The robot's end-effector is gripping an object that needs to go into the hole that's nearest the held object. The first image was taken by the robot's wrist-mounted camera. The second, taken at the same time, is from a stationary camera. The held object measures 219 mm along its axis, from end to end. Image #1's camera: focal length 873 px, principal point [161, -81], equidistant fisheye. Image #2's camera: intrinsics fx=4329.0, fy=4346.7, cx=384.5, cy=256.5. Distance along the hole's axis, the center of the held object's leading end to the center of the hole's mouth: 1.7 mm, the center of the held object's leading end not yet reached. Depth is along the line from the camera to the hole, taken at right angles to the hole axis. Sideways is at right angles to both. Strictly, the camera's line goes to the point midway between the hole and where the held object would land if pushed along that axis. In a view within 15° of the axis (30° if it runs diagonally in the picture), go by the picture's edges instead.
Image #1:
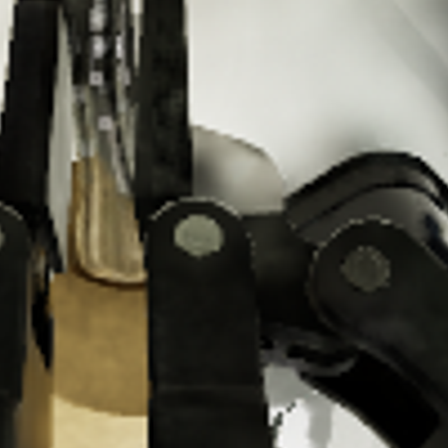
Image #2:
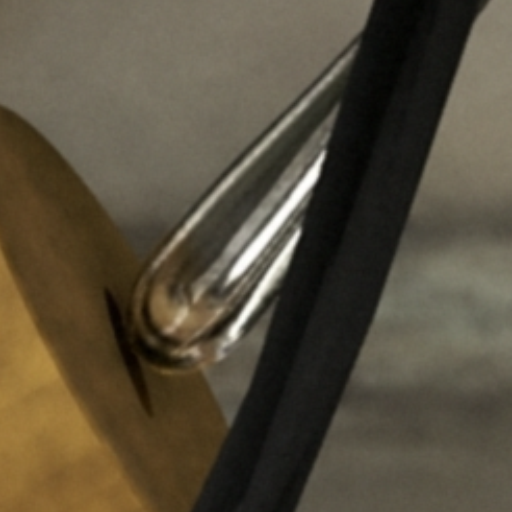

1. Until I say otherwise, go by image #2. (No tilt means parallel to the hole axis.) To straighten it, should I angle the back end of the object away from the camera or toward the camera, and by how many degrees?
Toward the camera, 6 degrees
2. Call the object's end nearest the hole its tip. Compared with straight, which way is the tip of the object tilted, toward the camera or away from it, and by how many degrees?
Toward the camera, 6°
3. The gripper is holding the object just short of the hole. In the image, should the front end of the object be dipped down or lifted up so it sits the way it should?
up
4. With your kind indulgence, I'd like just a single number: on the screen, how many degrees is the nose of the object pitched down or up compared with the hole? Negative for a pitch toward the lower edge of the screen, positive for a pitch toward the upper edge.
-20°
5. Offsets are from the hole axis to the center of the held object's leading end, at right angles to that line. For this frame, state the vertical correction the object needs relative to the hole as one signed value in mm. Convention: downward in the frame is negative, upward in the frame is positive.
+1.4 mm
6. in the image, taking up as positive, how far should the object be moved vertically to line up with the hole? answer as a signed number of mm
+1.4 mm
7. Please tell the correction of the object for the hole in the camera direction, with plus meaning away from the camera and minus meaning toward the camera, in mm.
+3.1 mm
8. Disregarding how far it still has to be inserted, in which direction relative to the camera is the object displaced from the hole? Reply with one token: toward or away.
toward
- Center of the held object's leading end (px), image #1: [130, 279]
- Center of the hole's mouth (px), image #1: [115, 276]
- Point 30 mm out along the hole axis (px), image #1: [152, 205]
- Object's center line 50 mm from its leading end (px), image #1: [117, 175]
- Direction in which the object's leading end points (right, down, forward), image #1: [0.02, 0.74, 0.67]
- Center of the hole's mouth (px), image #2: [128, 352]
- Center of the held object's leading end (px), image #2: [141, 358]
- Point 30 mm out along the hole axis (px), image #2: [328, 239]
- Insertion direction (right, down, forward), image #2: [-0.86, 0.48, 0.15]
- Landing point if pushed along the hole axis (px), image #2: [129, 364]
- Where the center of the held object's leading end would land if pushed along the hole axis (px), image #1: [128, 283]
